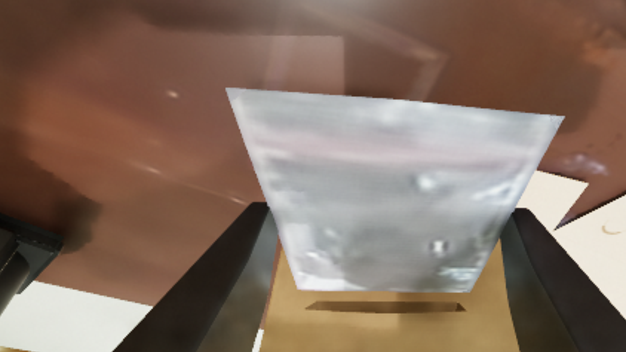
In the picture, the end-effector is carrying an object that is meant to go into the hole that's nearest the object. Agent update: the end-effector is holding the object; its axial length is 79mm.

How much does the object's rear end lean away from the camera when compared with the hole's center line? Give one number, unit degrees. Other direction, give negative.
-7.3
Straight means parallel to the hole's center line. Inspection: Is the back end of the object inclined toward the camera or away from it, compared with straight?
The back end is inclined 7.3° toward the camera.
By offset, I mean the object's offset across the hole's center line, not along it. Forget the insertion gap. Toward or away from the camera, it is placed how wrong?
Too much toward the camera
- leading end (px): (384, 290)
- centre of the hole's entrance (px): (386, 307)
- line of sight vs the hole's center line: 24.5°
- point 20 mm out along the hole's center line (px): (386, 274)
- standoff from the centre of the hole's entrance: 16.7 mm
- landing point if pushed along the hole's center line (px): (384, 316)
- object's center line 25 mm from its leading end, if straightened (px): (385, 240)
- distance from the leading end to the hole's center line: 2.9 mm
